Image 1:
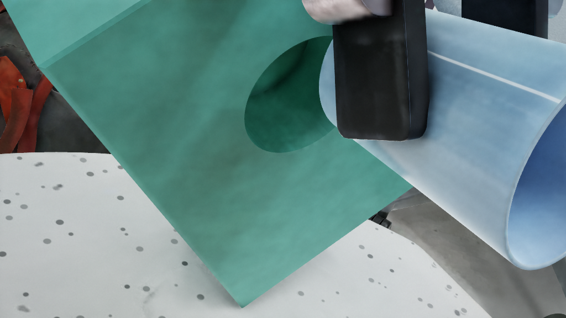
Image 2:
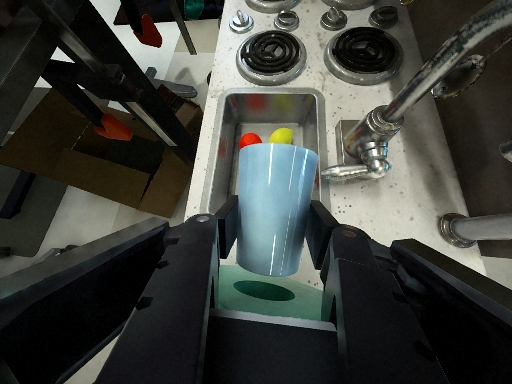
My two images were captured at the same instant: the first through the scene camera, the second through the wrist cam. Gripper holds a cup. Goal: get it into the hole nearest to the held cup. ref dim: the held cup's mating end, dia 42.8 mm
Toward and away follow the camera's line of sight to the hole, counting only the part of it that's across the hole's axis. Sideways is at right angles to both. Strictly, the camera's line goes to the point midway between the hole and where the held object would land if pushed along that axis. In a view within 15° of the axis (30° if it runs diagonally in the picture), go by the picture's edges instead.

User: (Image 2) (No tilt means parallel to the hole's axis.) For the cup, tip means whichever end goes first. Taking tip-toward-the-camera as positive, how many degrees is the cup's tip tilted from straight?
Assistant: -13 degrees
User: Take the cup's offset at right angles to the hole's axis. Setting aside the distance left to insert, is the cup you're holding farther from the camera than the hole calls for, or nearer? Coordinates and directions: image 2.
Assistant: Nearer
